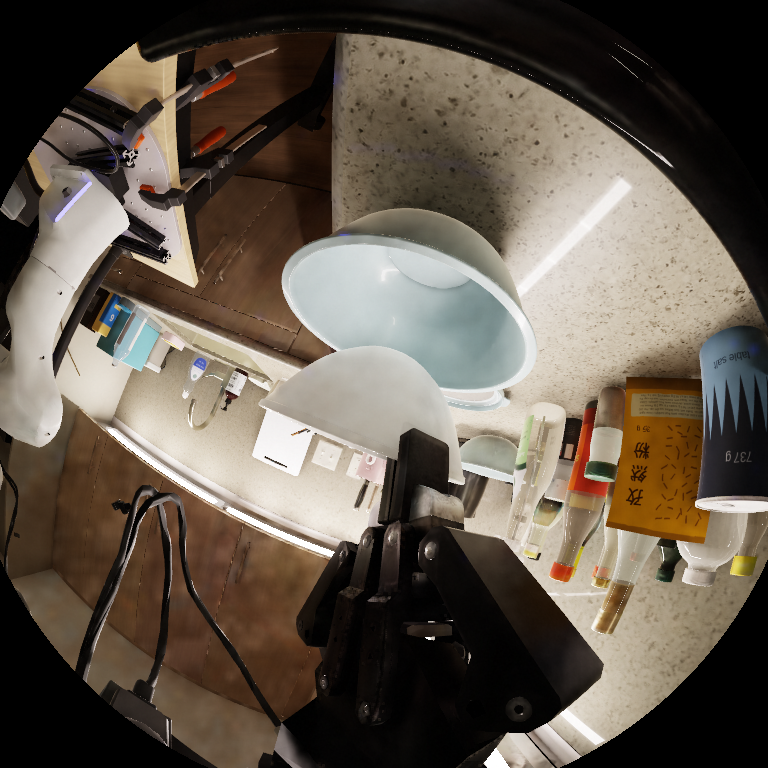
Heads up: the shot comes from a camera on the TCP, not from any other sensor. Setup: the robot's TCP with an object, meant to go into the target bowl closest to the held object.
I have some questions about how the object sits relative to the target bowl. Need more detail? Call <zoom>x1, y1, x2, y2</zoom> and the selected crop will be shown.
<zoom>230, 90, 670, 530</zoom>
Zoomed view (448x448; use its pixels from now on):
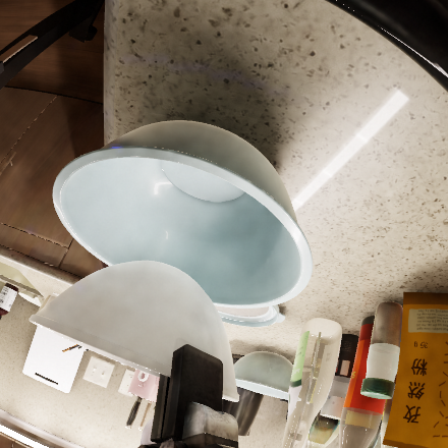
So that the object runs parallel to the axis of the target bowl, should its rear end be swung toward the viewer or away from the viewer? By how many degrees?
toward, 1°
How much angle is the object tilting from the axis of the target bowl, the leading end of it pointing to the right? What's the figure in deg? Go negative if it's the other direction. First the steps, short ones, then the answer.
Leading end at (167, 273)
50 mm back along its center line: (138, 347)
If it were straight, that would be at (138, 347)
The difference has a component of 0.5 px to the left
At about 1.69 px/mm, that's 0.5 / 1.69 = 0.3 mm
Its rear end leans asin(0.3 / 50) = 0° that way
=> 0
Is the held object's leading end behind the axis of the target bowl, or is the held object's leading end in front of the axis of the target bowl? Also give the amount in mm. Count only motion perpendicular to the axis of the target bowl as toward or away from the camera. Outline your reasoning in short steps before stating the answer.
Leading end at (167, 273), target bowl at (175, 249)
Gap along the axis ≈ 22.2 mm
Pushed straight in, it lands at (178, 244)
Its miss has a component of 6.4 px toward the viewer
Scale that way ≈ 0.65 px/mm
Offset = 6.4 / 0.65 = 9.8 mm
=> in front, 9.8 mm
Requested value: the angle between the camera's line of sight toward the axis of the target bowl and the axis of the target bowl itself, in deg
64°
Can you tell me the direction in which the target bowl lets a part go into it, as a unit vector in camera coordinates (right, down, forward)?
[0.34, -0.90, 0.27]
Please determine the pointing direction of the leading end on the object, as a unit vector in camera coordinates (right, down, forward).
[0.35, -0.90, 0.26]
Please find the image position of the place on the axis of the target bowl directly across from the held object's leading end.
(164, 278)
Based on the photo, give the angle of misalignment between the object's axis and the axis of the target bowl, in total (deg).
1°
